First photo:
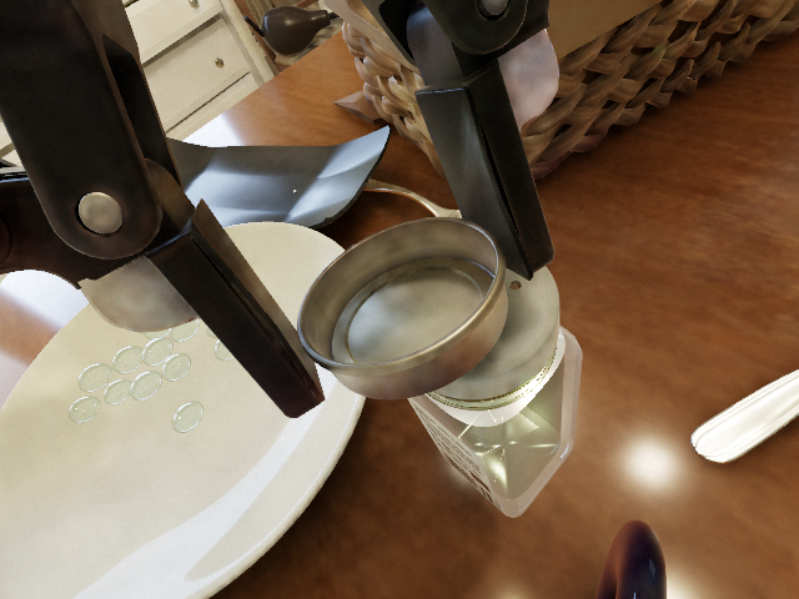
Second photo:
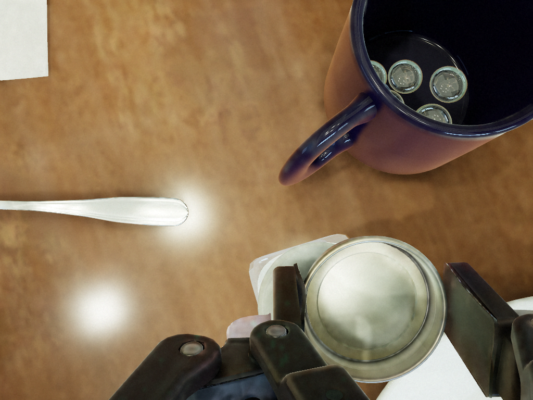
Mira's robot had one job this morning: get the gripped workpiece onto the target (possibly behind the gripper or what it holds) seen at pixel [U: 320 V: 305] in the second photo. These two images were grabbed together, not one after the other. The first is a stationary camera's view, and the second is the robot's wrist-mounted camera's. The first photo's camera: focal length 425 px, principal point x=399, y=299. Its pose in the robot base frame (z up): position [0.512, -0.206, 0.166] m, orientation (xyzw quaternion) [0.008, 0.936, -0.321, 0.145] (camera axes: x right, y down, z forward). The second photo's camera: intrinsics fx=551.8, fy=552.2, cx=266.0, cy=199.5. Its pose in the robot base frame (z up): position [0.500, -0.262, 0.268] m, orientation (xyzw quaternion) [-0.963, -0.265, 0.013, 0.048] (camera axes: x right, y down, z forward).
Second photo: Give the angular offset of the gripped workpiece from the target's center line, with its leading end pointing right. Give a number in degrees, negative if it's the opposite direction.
0

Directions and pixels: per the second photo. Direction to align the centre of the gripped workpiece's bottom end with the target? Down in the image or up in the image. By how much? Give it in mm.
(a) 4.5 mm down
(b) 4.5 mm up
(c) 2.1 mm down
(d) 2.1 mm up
c

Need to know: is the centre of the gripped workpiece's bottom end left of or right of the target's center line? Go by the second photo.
Right

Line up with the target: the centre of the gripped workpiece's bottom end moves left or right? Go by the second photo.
Left

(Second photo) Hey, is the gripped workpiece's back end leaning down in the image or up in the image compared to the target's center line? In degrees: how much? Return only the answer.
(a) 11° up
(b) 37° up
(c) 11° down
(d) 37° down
c

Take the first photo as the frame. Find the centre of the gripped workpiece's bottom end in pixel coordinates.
x=413, y=319

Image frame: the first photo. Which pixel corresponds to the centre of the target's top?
x=466, y=298

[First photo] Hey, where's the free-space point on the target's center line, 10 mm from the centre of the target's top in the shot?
x=458, y=270

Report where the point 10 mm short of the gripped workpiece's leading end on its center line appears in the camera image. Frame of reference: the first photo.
x=396, y=286

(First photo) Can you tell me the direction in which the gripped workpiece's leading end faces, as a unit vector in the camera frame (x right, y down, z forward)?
[0.36, 0.71, 0.61]

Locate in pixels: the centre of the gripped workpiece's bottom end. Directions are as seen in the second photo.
x=366, y=300

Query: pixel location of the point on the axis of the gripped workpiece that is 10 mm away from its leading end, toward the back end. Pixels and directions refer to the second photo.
x=372, y=309

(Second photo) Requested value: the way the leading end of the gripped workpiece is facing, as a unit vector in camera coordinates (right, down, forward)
[-0.01, -0.10, 0.99]

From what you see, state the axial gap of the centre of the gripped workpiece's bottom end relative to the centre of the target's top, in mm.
5.8 mm

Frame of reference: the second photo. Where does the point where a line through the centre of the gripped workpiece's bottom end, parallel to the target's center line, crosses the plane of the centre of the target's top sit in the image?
x=362, y=298

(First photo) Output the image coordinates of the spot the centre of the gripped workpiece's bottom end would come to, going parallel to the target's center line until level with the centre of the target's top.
x=419, y=334
